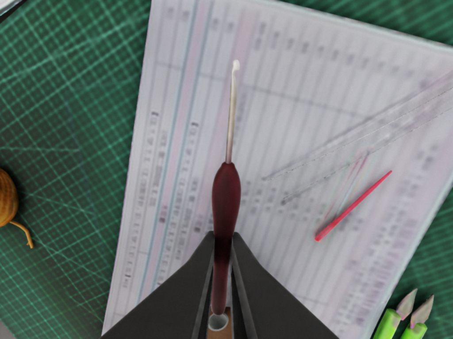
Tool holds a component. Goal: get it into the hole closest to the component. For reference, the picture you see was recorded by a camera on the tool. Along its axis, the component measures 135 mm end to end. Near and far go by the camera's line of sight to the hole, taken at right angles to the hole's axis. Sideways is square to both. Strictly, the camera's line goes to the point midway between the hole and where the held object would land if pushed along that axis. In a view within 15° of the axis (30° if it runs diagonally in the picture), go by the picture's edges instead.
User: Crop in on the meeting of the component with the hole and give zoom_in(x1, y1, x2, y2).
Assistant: zoom_in(180, 239, 280, 339)
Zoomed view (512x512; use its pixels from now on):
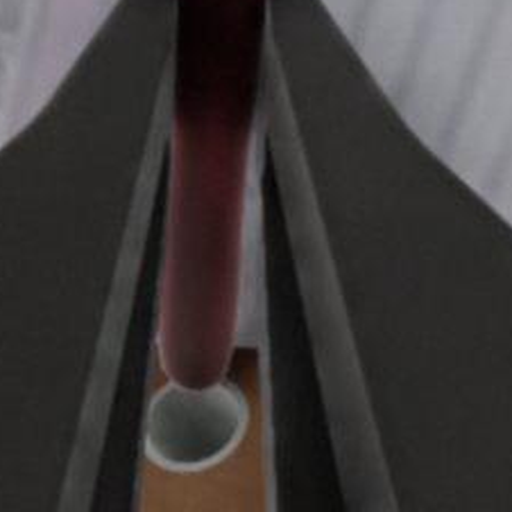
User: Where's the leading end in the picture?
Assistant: (193, 373)
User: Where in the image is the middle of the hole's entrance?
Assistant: (193, 420)
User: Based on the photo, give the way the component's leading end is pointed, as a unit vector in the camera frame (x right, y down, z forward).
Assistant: [-0.06, 0.86, 0.50]
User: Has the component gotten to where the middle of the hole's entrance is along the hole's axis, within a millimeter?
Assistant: yes
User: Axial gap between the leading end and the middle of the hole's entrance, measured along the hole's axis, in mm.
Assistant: 0.9 mm
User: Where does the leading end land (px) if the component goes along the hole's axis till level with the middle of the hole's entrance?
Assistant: (196, 377)
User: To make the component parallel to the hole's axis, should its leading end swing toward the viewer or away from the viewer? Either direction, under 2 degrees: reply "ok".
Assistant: toward
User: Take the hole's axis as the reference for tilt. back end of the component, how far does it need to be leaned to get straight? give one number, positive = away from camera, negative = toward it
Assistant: +11°
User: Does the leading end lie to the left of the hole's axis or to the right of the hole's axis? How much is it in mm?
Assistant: right, 2.4 mm
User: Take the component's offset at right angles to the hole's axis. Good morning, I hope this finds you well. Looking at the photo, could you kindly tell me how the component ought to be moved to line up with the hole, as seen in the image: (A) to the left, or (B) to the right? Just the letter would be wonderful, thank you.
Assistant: A
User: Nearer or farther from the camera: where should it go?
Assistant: nearer
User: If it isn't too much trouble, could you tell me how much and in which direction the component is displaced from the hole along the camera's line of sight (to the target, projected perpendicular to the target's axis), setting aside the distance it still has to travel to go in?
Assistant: 4.0 mm away from the camera
